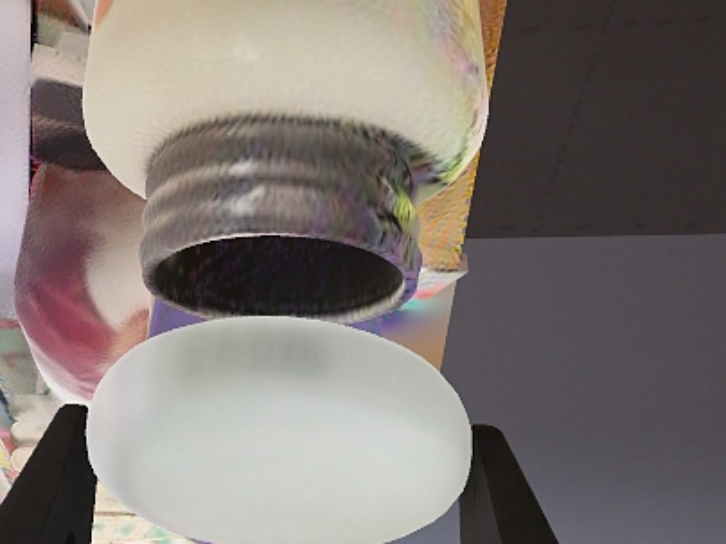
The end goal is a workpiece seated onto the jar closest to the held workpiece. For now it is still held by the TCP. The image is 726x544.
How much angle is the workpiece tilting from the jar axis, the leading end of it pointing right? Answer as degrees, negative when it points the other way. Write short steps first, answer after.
Leading end at (277, 393)
10 mm back along its center line: (275, 463)
If it were straight, that would be at (276, 467)
The difference has a component of 0.9 px left
At about 7.57 px/mm, that's 0.9 / 7.57 = 0.1 mm
Its back end leans asin(0.1 / 10) = 1° that way, so its leading end points right
=> 1
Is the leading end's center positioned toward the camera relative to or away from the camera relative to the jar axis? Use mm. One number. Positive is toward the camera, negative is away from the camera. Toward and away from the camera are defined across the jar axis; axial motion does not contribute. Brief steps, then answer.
Leading end at (277, 393), jar at (278, 285)
Gap along the axis ≈ 24.6 mm
Pushed straight on, it lands at (280, 230)
Its miss has a component of 54.7 px toward the camera
Scale that way ≈ 2.34 px/mm
Offset = 54.7 / 2.34 = 23.4 mm
=> 23.4
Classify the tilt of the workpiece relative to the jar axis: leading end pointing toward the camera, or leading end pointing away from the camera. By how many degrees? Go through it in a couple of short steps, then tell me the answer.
If it were straight, the workpiece would be seen about 76° from end-on
It's seen about 64° from end-on
Its back end leans 76 - 64 = 12° toward the camera, so its leading end points away from the camera
=> 12° away
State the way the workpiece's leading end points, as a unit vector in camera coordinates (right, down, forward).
[0.08, -0.76, 0.64]
